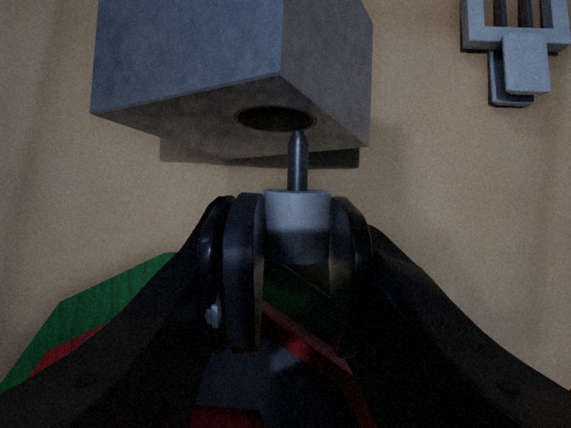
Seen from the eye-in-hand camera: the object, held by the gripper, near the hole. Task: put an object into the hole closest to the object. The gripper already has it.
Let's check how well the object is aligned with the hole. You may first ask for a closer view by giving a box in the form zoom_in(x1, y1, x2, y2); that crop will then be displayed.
zoom_in(180, 70, 410, 300)
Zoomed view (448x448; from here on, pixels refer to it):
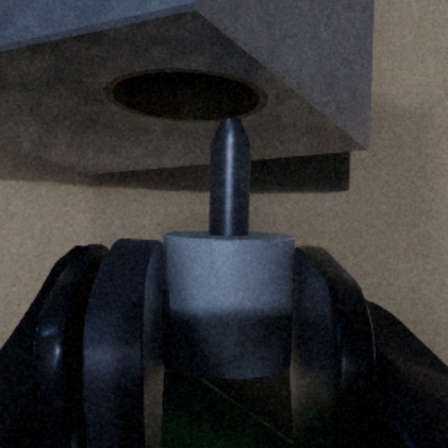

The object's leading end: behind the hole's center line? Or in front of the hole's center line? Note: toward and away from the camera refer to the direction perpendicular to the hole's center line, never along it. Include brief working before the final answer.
Leading end at (231, 117), hole at (186, 98)
Gap along the axis ≈ 1.5 mm
Pushed straight in, it lands at (231, 107)
Its miss has a component of 7.0 px away from the viewer
Scale that way ≈ 2.17 px/mm
Offset = 7.0 / 2.17 = 3.2 mm
So: Behind

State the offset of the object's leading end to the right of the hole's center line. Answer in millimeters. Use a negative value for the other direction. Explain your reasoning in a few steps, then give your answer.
Leading end at (231, 117), hole at (186, 98)
Gap along the axis ≈ 1.5 mm
Pushed straight in, it lands at (231, 107)
Its miss has a component of 45.7 px to the right
Scale that way ≈ 6.85 px/mm
Offset = 45.7 / 6.85 = 6.7 mm
So: 6.7

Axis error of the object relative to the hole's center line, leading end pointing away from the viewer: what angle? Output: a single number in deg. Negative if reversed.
-12

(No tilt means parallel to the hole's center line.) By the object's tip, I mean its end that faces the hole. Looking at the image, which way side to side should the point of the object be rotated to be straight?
Right

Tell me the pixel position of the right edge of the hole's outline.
(259, 101)

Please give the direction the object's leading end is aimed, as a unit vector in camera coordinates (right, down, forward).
[0.02, -0.99, -0.14]

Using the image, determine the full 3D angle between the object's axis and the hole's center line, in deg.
12
